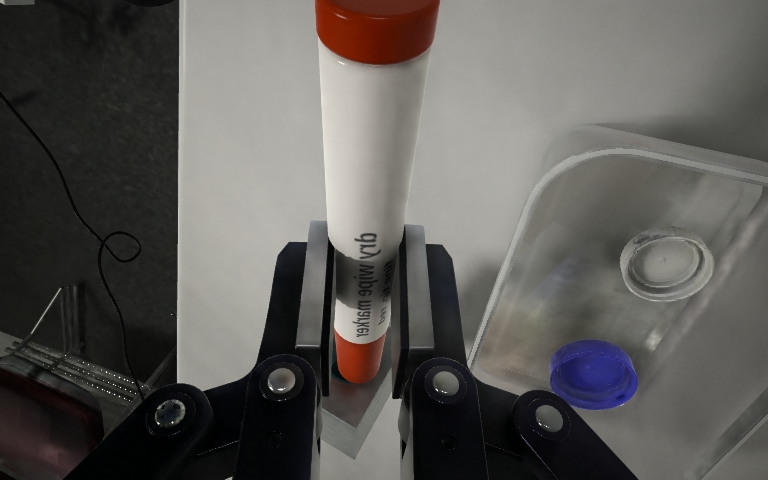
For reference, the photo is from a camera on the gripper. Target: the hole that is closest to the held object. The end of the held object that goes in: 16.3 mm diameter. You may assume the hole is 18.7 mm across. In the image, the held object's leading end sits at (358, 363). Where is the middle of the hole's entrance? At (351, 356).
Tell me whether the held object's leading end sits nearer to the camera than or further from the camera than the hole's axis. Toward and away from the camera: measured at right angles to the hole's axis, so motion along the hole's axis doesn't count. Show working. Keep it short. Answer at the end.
Leading end at (358, 363), hole at (351, 356)
Gap along the axis ≈ 1.6 mm
Pushed straight in, it lands at (358, 365)
Its miss has a component of 8.5 px nearer to the camera
Scale that way ≈ 2.55 px/mm
Offset = 8.5 / 2.55 = 3.3 mm
Answer: Nearer
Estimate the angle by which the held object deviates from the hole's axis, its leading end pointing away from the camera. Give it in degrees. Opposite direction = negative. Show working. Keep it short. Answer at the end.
If it were straight, the held object would be seen about 23° from end-on
It's seen about 23° from end-on
Its back end leans 23 - 23 = 0°
Answer: 0
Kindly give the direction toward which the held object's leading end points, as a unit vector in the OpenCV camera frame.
[-0.06, 0.61, 0.79]
